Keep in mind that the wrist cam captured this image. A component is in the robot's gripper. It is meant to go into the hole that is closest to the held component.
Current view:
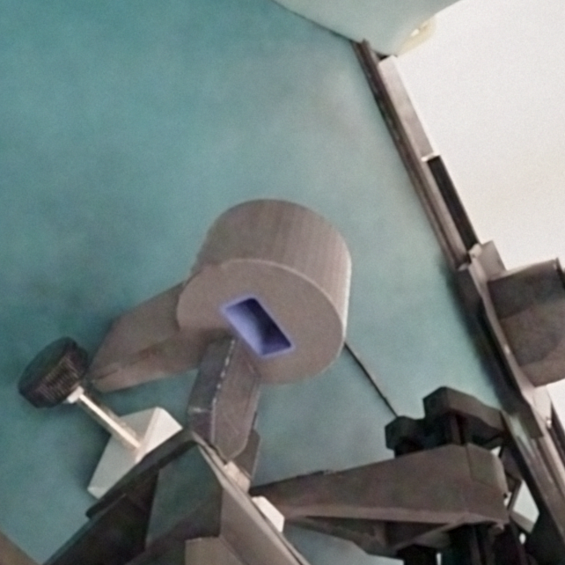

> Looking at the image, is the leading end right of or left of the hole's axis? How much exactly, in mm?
left, 3.3 mm
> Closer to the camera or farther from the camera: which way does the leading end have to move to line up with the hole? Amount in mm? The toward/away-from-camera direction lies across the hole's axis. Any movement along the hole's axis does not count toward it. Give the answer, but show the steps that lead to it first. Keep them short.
Leading end at (236, 358), hole at (257, 328)
Gap along the axis ≈ 2.2 mm
Pushed straight in, it lands at (238, 352)
Its miss has a component of 28.5 px farther from the camera
Scale that way ≈ 2.58 px/mm
Offset = 28.5 / 2.58 = 11.0 mm
Final answer: closer, 11.0 mm
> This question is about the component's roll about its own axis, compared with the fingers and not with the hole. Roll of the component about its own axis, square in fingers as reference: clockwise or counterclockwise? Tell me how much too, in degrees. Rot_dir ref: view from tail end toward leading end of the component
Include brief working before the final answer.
Across its leading end, its midline runs from (221, 360) to (251, 355)
Square in the fingers, that would run from (224, 363) to (249, 352)
So it's rolled about 16° clockwise
Final answer: clockwise, 16 deg
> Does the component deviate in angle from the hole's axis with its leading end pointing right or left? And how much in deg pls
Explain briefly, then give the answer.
Leading end at (236, 358)
20 mm back along its center line: (218, 418)
If it were straight, that would be at (219, 419)
The difference has a component of 1.4 px left
At about 4.12 px/mm, that's 1.4 / 4.12 = 0.3 mm
Its tail end leans asin(0.3 / 20) = 1° that way, so its leading end points right
Final answer: right, 1 deg
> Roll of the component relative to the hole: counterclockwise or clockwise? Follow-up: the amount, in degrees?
clockwise, 9 deg
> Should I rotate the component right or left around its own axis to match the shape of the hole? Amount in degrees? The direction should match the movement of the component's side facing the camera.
left, 9 deg
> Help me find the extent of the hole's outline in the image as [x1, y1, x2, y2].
[220, 296, 294, 357]
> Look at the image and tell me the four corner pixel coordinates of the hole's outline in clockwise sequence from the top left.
(220, 309), (254, 296), (294, 346), (260, 357)
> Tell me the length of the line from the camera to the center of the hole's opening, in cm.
15.3 cm
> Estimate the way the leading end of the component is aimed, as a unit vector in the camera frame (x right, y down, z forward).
[0.23, -0.57, 0.78]
